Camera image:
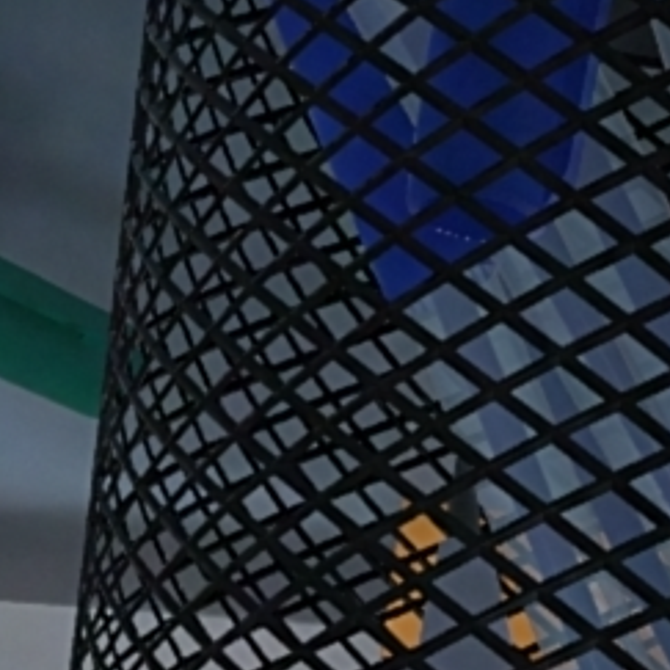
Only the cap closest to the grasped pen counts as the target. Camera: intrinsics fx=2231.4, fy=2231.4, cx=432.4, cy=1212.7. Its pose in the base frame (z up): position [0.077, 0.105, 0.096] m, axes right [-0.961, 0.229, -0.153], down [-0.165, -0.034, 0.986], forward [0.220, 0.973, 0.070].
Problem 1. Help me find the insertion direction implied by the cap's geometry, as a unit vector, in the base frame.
[0.00, 0.00, -1.00]
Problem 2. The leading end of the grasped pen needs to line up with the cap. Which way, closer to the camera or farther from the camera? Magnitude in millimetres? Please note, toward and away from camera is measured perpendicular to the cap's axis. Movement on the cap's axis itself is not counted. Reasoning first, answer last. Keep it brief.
Leading end at (462, 446), cap at (476, 217)
Gap along the axis ≈ 15.9 mm
Pushed straight in, it lands at (501, 192)
Its miss has a component of 29.4 px closer to the camera
Scale that way ≈ 5.89 px/mm
Offset = 29.4 / 5.89 = 5.0 mm
So: Farther, 5.0 mm
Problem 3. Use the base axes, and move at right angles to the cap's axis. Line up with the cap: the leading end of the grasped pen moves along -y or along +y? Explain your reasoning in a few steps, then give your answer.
Move right ≈ -1.4 mm, along [-0.96, 0.26, 0.00]
Move farther from the camera ≈ 5.0 mm, along [0.26, 0.96, 0.00]
y: -1.4 × 0.26 + 5.0 × 0.96 = 4.4 mm
So: +y
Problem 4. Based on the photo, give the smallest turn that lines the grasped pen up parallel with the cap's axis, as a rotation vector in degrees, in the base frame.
[2, 9, 0]
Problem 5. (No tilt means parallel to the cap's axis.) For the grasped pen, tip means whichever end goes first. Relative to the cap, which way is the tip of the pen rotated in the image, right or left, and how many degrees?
Left, 10 degrees
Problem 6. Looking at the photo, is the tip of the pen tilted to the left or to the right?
To the left.
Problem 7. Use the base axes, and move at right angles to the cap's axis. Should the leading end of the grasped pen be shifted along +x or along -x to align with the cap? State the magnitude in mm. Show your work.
Move right ≈ -1.4 mm, along [-0.96, 0.26, 0.00]
Move farther from the camera ≈ 5.0 mm, along [0.26, 0.96, 0.00]
x: -1.4 × -0.96 + 5.0 × 0.26 = 2.6 mm
So: +x, 2.6 mm
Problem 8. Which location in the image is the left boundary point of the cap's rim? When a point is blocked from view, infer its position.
(418, 207)
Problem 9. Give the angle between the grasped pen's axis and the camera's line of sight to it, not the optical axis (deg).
75°
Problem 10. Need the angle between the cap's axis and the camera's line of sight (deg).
70°
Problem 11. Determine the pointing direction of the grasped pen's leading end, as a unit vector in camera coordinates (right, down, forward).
[-0.01, -1.00, -0.06]
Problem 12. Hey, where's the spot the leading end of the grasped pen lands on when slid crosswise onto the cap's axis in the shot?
(438, 463)
